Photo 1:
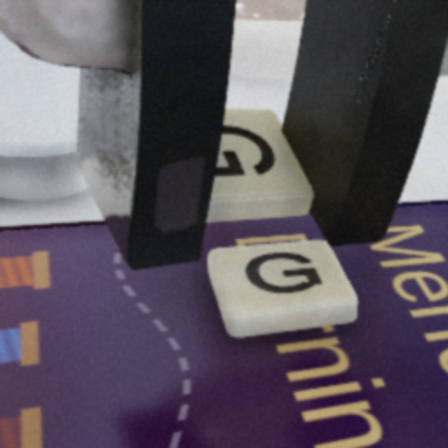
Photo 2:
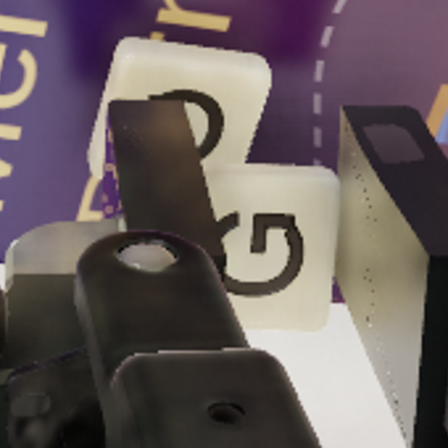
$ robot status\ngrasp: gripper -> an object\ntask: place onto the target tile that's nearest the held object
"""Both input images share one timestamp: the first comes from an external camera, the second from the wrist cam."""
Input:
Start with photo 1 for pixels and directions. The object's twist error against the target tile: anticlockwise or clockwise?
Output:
The twist error is anticlockwise.
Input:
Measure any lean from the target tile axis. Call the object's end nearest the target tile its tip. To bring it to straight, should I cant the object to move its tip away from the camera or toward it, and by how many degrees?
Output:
Tip toward the camera, 15.8°
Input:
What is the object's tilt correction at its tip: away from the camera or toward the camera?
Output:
The tip needs 15.8° toward the camera.
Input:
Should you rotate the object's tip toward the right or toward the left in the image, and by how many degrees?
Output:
Toward the right, 9.9°
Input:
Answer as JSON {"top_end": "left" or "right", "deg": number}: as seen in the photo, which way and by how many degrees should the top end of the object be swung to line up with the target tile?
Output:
{"top_end": "left", "deg": 9.9}
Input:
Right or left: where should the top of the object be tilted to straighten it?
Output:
left
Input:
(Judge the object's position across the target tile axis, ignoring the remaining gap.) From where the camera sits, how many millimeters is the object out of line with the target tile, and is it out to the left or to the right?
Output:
7.5 mm, to the left
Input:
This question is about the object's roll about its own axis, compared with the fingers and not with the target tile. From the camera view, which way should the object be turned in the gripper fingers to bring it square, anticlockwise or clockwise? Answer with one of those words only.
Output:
anticlockwise
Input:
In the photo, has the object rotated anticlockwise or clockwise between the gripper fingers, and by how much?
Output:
It has rotated 1.7° clockwise between the fingers.
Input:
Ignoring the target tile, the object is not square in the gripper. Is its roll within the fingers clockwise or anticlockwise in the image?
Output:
Clockwise
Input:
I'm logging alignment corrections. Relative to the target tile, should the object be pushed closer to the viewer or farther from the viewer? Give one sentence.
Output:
It should be pushed closer to the viewer.
